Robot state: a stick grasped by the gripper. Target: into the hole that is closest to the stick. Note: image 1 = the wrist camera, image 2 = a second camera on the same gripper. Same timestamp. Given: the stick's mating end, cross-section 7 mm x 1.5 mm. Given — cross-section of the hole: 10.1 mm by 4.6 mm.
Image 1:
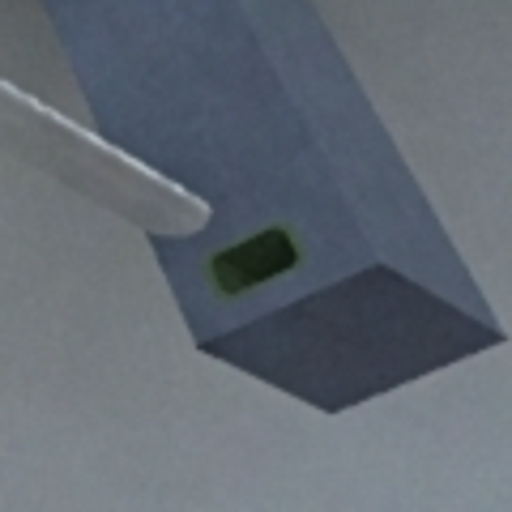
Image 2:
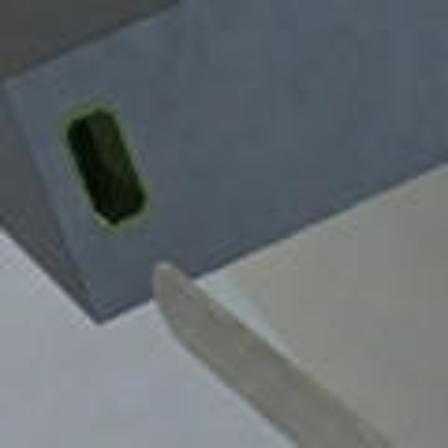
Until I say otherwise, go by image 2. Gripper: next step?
Turn the stick 4° counterclockwise, as seen from its back end. Move the stick 2.6 mm right and 4.2 mm up in the image. Then push it straight in.
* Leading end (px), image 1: [191, 225]
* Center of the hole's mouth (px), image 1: [253, 261]
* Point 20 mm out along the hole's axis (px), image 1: [170, 214]
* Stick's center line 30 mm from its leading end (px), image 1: [46, 141]
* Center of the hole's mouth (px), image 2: [106, 167]
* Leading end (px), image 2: [163, 294]
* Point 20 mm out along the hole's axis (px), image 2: [176, 225]
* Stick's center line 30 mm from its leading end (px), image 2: [301, 411]
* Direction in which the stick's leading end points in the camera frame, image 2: [-0.36, -0.32, 0.88]
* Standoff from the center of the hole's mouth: 24.5 mm
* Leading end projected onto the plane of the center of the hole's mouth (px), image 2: [78, 218]
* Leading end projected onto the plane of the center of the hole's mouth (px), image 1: [293, 283]
